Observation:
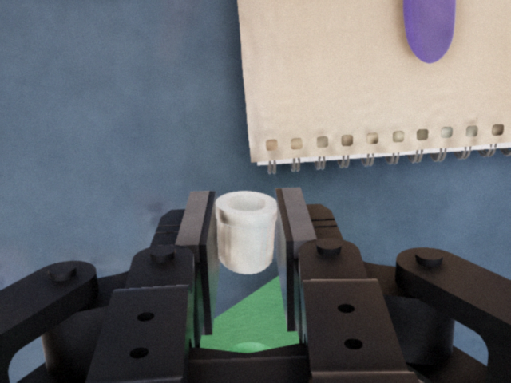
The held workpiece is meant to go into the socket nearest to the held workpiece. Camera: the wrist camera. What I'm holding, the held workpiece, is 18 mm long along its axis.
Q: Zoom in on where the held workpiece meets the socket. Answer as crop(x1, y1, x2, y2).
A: crop(90, 123, 350, 383)
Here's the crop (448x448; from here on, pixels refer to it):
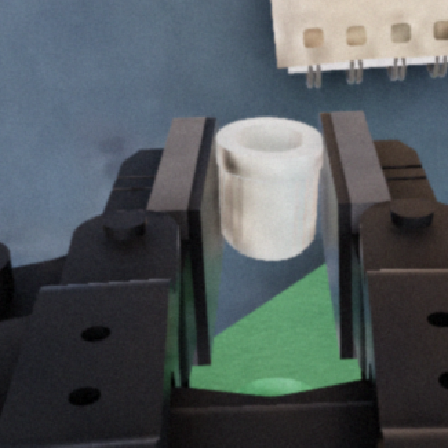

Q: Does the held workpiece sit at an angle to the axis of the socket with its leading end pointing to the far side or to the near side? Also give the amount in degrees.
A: 0°

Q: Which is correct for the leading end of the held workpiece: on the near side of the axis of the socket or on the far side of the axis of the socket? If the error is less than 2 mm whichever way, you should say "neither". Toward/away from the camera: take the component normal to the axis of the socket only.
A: Near side

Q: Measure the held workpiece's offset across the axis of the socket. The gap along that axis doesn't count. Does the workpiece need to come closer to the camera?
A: No.

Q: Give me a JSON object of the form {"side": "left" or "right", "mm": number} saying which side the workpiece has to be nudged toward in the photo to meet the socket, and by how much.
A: {"side": "right", "mm": 2.0}

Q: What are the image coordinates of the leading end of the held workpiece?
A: (268, 242)

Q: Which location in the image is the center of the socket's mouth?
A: (277, 405)

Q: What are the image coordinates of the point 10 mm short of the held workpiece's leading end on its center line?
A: (270, 184)

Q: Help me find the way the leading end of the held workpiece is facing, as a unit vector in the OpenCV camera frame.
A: [-0.03, 0.93, 0.38]

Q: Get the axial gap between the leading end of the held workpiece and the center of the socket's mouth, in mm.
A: 34.8

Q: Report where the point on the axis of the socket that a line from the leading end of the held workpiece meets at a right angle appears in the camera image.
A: (281, 227)

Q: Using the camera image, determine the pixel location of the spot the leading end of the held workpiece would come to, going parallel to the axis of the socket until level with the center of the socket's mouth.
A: (265, 424)

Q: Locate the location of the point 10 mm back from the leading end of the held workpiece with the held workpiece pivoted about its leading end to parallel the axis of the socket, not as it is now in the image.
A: (269, 184)

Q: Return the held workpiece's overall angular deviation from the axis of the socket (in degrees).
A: 1
